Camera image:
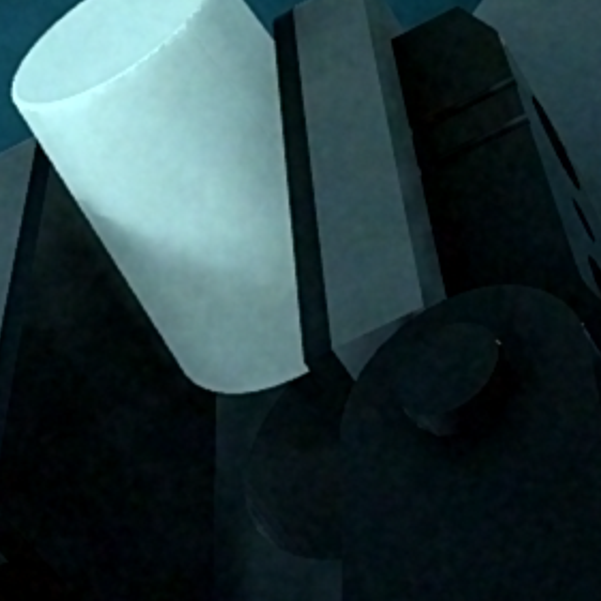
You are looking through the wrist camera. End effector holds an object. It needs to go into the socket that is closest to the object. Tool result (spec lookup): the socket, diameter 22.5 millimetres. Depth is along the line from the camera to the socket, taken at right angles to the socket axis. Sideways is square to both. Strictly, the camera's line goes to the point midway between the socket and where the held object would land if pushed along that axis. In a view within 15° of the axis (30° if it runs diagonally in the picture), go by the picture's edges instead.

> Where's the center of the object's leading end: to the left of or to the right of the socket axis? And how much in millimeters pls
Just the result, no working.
left, 0.1 mm
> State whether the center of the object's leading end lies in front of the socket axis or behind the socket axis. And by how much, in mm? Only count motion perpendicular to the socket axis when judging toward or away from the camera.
behind, 5.7 mm
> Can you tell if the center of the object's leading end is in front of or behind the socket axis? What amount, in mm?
behind, 5.7 mm
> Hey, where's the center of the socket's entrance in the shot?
[385, 421]
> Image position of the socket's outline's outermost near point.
[448, 514]
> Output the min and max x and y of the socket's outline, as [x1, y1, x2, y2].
[244, 302, 532, 559]
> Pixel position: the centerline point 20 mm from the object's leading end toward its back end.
[147, 77]
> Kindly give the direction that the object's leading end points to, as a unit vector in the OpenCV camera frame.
[0.49, 0.79, 0.35]
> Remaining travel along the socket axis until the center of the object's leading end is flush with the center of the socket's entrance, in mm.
9.1 mm
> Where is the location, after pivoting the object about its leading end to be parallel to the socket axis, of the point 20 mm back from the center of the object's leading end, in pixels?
[148, 77]
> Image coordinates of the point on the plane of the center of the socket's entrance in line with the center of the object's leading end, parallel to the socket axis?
[356, 381]
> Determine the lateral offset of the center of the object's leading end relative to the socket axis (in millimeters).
5.7 mm
